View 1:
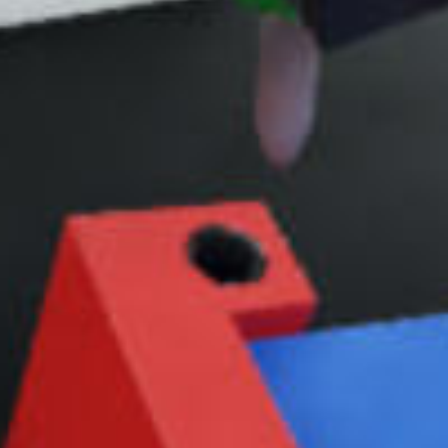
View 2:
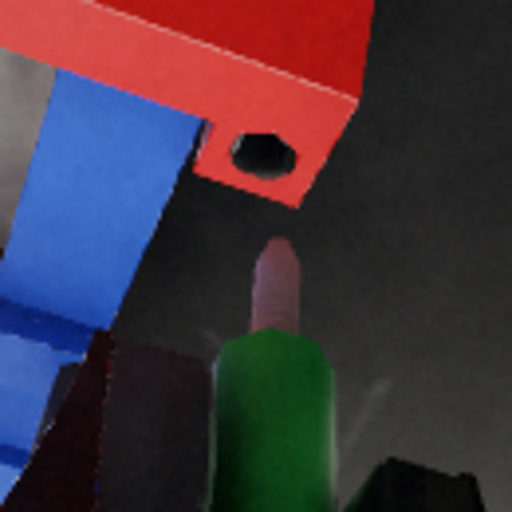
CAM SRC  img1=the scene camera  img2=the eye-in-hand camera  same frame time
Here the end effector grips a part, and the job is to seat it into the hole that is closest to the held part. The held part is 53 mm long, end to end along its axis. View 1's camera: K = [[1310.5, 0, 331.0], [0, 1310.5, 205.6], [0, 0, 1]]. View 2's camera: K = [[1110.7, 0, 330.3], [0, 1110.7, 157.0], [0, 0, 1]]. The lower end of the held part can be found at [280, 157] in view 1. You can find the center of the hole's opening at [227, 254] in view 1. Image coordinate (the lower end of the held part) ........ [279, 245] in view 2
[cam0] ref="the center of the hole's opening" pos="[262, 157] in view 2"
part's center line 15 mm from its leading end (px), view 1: [289, 52]
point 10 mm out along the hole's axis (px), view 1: [252, 188]
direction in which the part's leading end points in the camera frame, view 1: [-0.09, 0.70, 0.71]
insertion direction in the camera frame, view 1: [-0.32, 0.72, 0.62]
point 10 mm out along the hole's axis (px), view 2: [250, 211]
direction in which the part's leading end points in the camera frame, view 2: [0.00, -0.56, 0.83]
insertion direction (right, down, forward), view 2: [0.12, -0.72, 0.69]
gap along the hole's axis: 8.4 mm
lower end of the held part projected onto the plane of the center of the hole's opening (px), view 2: [287, 199]
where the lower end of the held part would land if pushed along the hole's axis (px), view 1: [259, 211]
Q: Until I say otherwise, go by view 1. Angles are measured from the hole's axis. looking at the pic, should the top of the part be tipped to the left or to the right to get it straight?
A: right
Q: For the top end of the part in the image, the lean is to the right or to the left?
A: left
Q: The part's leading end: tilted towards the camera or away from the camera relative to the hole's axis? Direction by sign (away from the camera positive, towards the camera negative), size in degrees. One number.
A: 7
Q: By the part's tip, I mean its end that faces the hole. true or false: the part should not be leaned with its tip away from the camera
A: true
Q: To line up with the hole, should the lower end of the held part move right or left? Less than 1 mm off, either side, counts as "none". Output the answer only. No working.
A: left
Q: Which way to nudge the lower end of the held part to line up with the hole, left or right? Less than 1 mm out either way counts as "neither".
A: left
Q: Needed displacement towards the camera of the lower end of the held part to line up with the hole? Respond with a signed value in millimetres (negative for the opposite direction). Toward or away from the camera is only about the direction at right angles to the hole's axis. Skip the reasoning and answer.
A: 8.9
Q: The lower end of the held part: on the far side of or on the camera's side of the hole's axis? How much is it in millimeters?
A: far side, 8.9 mm
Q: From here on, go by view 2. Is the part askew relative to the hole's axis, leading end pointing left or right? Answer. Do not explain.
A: left
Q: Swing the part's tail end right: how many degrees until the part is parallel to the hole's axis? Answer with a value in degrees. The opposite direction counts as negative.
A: -5
